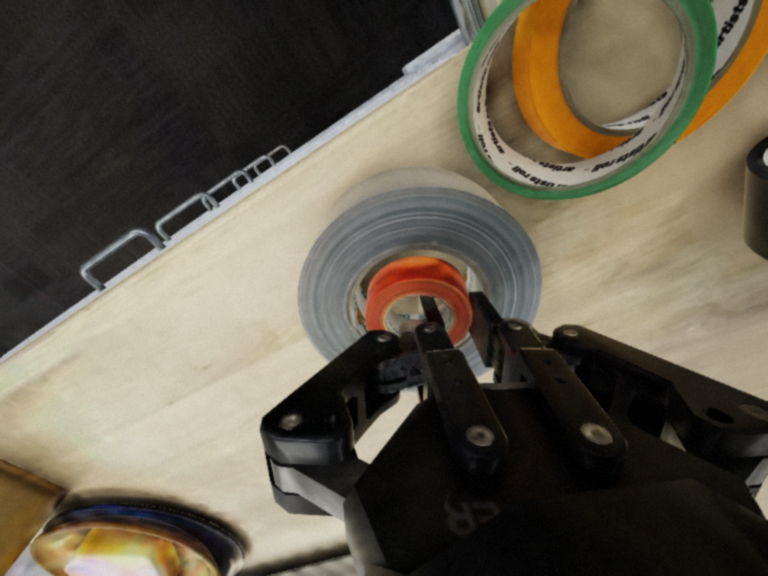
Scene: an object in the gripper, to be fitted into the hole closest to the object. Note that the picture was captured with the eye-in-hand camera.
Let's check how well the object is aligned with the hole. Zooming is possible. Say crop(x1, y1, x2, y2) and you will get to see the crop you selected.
crop(280, 120, 570, 410)
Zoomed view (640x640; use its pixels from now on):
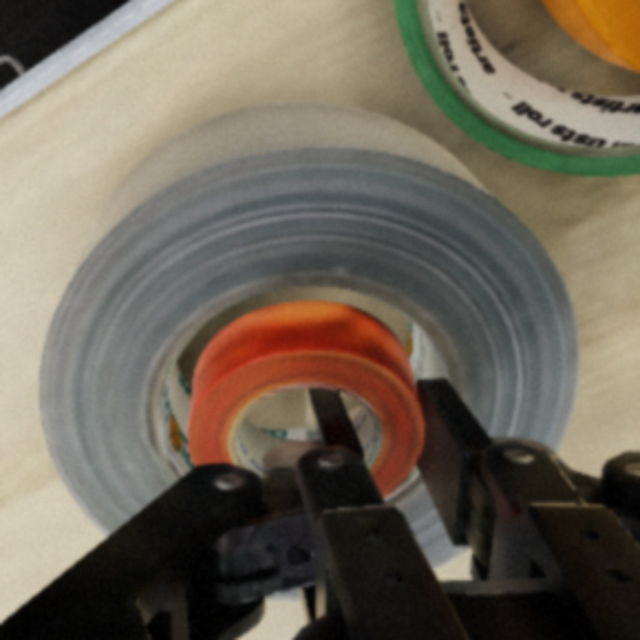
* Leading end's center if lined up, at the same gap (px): [305, 428]
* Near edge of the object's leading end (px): [286, 299]
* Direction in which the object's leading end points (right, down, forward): [0.00, -0.61, 0.79]

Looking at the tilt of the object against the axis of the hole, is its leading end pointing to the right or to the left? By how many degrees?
1° right
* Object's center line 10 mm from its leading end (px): [304, 418]
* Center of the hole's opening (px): [304, 418]
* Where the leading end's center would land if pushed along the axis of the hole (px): [300, 381]
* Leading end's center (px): [301, 391]
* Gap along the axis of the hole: 4.4 mm

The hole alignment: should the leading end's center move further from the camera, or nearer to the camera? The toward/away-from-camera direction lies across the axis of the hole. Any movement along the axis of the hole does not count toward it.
Further

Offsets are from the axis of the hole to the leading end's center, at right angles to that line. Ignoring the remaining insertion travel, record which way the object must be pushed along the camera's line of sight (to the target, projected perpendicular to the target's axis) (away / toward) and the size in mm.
Away, 11.4 mm

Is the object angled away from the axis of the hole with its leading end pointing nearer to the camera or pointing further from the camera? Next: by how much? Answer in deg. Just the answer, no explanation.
5° nearer
